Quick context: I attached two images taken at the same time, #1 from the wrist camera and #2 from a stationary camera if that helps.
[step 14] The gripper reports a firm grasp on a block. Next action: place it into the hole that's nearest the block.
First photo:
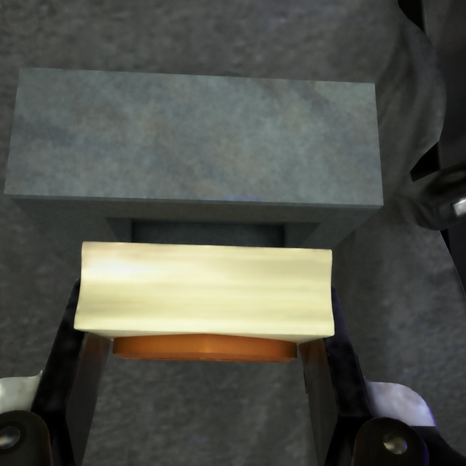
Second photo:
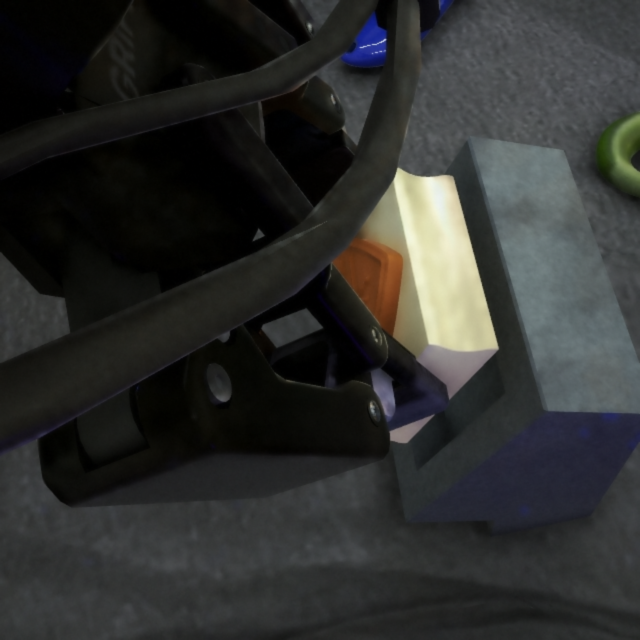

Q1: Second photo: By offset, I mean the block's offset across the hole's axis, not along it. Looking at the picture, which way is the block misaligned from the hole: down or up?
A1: Up
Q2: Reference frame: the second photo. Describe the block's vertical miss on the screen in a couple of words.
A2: Too far up
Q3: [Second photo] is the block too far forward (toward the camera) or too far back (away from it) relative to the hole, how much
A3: too far forward, 13.7 mm
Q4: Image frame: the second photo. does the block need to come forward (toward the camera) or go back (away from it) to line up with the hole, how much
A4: back, 13.7 mm
